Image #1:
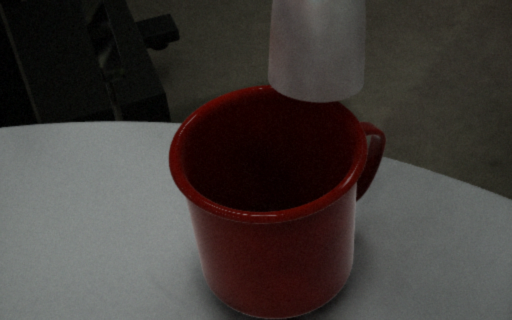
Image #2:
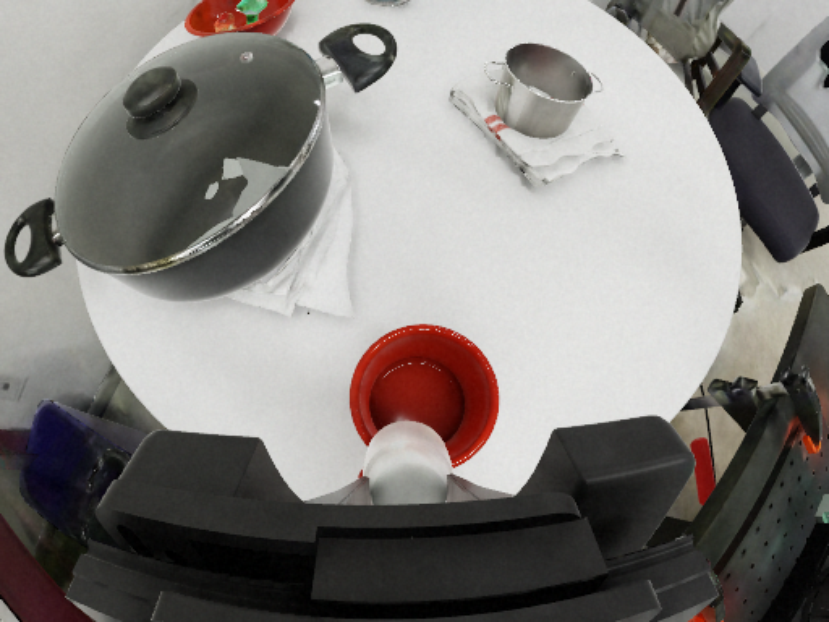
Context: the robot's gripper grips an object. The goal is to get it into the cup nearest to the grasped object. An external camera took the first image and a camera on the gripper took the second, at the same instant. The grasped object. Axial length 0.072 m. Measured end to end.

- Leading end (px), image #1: [315, 80]
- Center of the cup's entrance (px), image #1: [266, 145]
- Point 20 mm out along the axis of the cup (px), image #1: [263, 112]
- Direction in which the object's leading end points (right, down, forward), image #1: [-0.02, 0.85, 0.53]
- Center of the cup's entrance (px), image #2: [426, 397]
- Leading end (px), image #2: [406, 459]
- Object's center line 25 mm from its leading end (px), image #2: [407, 474]
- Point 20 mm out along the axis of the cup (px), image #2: [429, 395]
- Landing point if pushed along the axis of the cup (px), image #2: [405, 457]
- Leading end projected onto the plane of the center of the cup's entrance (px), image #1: [316, 102]

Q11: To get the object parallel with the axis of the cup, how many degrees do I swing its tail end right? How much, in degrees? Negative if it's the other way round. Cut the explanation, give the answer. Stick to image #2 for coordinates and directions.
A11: 1

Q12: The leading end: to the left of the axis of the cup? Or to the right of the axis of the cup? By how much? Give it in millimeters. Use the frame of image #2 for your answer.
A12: 12 mm left

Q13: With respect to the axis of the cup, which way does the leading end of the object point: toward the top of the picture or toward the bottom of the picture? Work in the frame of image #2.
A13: Up

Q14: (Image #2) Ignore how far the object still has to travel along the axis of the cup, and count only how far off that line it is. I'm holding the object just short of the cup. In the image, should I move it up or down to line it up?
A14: up

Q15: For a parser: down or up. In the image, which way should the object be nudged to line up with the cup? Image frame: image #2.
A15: up
